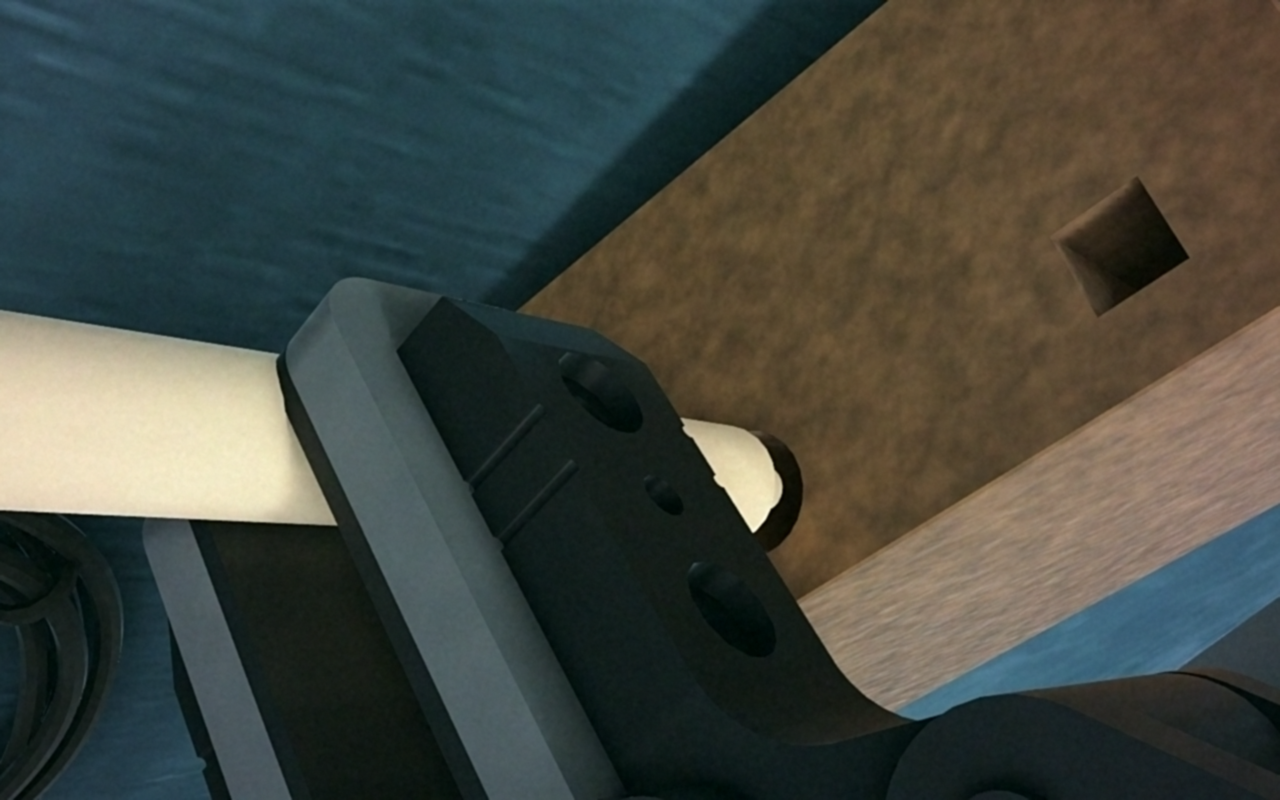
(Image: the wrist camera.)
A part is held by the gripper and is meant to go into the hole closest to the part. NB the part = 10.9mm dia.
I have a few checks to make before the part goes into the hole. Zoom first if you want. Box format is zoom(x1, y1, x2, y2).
zoom(680, 380, 940, 640)
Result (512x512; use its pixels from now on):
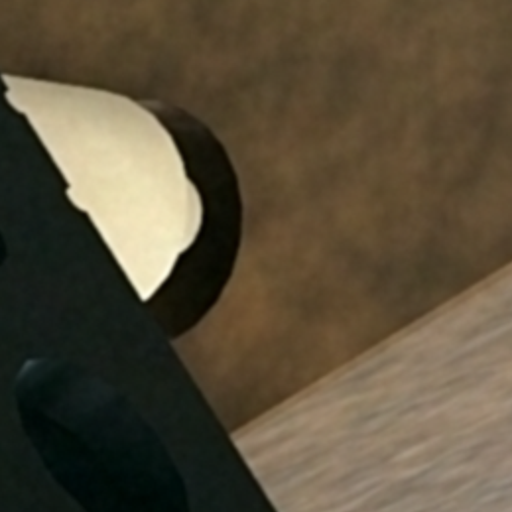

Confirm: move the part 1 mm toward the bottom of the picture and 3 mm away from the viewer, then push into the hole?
No. Tilt the part's tail end 3° toward the top of the picture, pivoting on its leading end. Then make that move, and push it straight in.

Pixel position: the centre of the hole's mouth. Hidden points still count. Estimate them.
(135, 224)

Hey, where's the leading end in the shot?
(170, 214)

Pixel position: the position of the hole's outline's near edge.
(240, 244)

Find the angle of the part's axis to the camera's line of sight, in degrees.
34

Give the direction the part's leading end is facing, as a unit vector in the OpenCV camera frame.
[0.62, 0.11, 0.78]

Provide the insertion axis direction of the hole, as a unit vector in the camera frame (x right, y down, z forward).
[0.62, 0.16, 0.77]

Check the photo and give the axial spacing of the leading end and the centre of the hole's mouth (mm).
1

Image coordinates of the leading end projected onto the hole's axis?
(120, 221)

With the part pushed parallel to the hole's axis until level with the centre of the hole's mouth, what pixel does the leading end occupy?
(185, 217)

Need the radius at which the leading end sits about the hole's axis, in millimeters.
3
